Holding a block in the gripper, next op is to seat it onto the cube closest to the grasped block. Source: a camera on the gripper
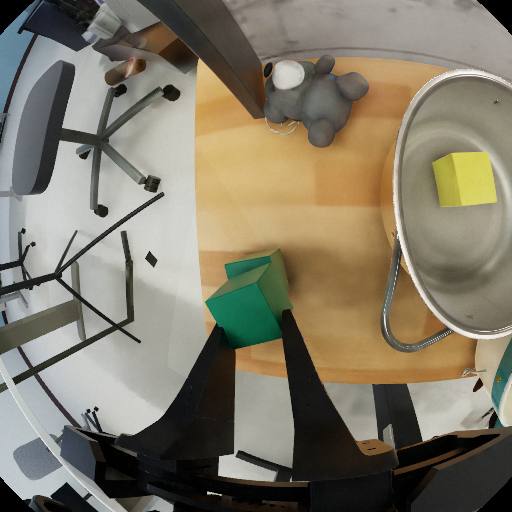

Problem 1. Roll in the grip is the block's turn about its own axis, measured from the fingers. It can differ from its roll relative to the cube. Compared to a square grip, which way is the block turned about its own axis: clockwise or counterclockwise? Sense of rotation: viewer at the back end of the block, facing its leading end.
counterclockwise

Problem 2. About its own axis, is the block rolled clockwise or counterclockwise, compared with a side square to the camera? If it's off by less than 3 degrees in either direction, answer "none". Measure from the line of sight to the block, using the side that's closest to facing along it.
clockwise

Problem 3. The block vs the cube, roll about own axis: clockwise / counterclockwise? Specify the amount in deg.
counterclockwise, 11.9 degrees

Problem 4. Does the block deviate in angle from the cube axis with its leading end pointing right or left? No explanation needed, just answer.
left

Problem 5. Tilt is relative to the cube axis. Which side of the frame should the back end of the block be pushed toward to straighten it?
Left

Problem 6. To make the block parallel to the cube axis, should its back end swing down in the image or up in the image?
up

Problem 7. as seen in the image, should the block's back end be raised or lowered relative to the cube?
it should be raised.

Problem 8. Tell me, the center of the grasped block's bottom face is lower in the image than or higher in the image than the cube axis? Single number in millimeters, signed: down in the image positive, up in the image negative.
4

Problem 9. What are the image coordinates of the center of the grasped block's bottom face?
(260, 293)

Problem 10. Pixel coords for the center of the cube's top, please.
(251, 284)

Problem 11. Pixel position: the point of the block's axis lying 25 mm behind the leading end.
(246, 315)

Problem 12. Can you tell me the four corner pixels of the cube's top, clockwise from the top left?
(223, 264), (269, 255), (280, 305), (235, 309)

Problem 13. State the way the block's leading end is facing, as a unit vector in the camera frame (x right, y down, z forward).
[0.28, -0.27, 0.92]

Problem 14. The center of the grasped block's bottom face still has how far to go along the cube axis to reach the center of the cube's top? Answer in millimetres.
4 mm

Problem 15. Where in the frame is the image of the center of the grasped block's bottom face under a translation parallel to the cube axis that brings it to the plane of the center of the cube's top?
(262, 291)

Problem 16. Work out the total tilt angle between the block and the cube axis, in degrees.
5.8 degrees
